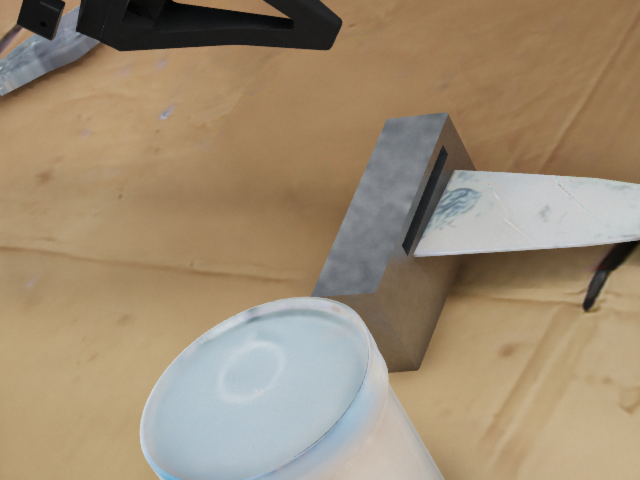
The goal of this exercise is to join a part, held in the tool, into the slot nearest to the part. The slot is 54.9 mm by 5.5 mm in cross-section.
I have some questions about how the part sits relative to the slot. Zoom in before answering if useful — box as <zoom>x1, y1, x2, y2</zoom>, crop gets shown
<zoom>320, 20, 640, 340</zoom>
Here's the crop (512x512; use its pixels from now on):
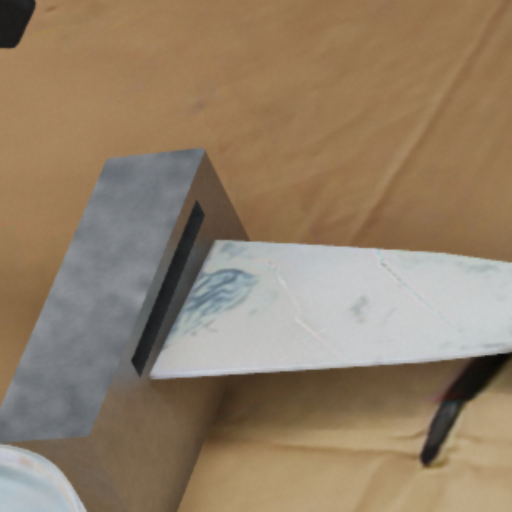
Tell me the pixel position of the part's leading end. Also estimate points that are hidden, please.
(182, 308)
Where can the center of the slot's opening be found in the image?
(168, 286)
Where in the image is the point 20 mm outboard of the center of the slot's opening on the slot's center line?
(245, 279)
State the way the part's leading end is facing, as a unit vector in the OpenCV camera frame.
[-0.90, -0.01, 0.43]
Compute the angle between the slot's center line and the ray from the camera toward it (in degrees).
62.7°
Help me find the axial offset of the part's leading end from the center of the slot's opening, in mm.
0.9 mm
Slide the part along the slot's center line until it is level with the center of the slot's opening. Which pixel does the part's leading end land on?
(179, 308)
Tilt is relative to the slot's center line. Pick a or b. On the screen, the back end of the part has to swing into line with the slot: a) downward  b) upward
b
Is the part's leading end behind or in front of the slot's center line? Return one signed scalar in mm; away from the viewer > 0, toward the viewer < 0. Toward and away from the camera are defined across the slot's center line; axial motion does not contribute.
4.4
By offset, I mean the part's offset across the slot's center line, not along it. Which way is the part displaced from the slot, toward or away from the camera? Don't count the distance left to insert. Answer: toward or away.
away
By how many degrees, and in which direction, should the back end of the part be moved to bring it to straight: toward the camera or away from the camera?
4.0°, toward the camera
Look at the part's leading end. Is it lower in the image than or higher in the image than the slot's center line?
Lower
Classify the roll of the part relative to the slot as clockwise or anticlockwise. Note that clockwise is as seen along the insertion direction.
Clockwise
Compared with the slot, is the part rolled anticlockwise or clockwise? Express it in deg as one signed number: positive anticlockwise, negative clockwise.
-5.2
